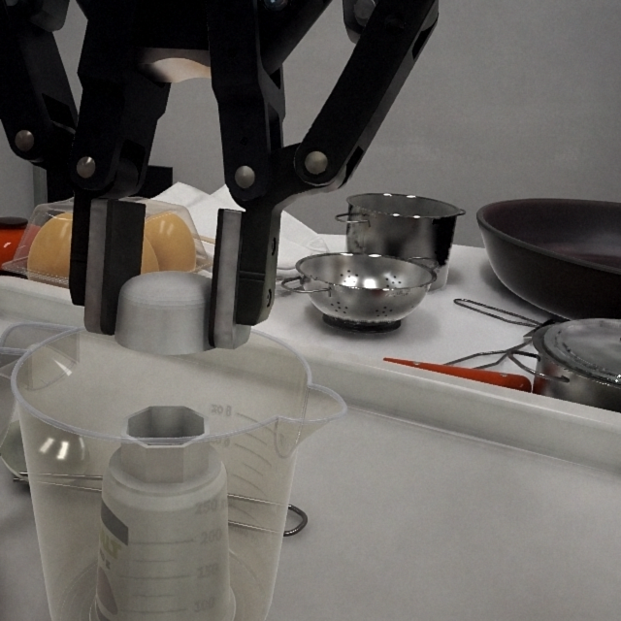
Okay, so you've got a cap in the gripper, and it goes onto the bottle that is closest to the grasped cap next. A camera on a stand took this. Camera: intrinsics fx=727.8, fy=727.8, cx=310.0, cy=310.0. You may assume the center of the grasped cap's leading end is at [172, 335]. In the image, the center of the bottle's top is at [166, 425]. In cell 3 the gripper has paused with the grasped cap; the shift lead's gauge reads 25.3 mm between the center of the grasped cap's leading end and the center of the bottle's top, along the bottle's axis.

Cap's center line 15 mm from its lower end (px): [172, 284]
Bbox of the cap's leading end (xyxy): [114, 318, 229, 354]
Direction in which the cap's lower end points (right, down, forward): [-0.05, 0.96, 0.29]
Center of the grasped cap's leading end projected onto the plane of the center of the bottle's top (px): [171, 414]
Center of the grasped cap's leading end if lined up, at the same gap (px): [167, 344]
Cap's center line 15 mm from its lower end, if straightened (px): [173, 285]

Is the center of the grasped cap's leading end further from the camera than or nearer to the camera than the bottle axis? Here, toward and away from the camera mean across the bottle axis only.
Further

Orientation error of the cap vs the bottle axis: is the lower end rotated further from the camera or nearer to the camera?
Nearer

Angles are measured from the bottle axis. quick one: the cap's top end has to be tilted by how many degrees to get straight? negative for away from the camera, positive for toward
+3°

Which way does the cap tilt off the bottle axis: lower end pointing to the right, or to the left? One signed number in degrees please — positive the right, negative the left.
1

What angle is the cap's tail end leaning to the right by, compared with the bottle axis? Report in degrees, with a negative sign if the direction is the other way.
-1
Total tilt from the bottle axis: 3 degrees
